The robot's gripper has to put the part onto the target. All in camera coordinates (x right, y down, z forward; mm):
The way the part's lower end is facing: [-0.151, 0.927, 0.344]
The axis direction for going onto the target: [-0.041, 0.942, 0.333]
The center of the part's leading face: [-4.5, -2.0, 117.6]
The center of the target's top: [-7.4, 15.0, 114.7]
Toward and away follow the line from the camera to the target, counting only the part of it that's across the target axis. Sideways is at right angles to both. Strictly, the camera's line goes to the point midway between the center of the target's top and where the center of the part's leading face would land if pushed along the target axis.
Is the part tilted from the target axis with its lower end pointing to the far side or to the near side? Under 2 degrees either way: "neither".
neither

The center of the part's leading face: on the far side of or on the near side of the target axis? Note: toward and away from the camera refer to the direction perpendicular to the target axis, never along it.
Far side

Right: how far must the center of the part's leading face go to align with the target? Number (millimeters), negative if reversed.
-2.6

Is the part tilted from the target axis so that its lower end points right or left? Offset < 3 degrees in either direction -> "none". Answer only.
Left
